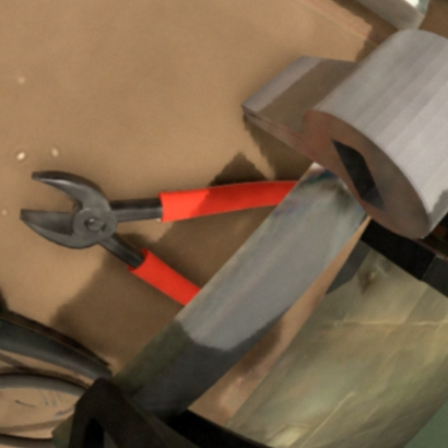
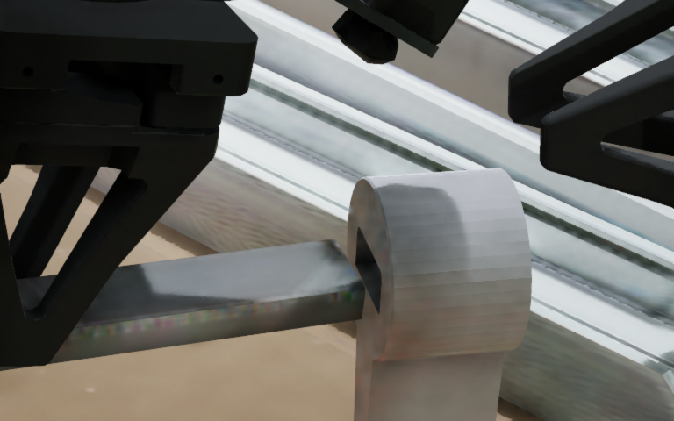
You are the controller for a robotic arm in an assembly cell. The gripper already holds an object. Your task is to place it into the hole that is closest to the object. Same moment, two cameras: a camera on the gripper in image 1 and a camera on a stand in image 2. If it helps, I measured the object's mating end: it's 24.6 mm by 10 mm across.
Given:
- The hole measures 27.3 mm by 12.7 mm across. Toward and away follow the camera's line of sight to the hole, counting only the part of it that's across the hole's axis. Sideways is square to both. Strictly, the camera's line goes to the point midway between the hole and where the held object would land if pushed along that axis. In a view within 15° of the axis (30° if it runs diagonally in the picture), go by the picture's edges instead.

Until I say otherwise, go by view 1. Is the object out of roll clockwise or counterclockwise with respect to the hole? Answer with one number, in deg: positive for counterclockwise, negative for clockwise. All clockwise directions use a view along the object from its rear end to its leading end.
-6
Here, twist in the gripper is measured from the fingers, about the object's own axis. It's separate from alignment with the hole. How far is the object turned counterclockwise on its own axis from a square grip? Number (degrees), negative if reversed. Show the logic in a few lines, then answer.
Across its leading end, its midline runs from (332, 184) to (357, 199)
Square in the fingers, that would run from (333, 185) to (355, 197)
So it's rolled about 9° clockwise
Final answer: -9
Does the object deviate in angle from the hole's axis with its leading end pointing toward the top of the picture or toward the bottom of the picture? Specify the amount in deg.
up, 8 degrees
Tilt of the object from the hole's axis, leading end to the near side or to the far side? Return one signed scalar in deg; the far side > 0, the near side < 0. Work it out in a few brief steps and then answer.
If it were straight, the object would be seen about 75° from end-on
It's seen about 80° from end-on
Its rear end leans 80 - 75 = 5° to the far side, so its leading end points to the near side
Final answer: -5
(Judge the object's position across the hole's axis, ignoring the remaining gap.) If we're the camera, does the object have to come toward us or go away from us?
toward us
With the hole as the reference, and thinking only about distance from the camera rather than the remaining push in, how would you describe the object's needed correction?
Closer to the camera
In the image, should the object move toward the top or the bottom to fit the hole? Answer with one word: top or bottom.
bottom
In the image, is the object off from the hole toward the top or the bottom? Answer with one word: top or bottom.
top
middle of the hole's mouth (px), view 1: (361, 178)
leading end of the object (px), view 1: (344, 191)
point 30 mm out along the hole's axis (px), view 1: (281, 252)
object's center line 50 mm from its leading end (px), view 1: (226, 325)
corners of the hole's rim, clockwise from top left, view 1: (329, 137), (361, 151), (389, 215), (360, 198)
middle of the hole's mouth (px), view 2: (368, 269)
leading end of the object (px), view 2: (348, 277)
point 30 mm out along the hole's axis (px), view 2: (258, 277)
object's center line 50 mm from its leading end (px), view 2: (170, 301)
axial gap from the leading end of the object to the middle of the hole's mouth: 5.7 mm
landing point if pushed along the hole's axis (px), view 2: (368, 275)
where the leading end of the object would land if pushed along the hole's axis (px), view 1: (358, 177)
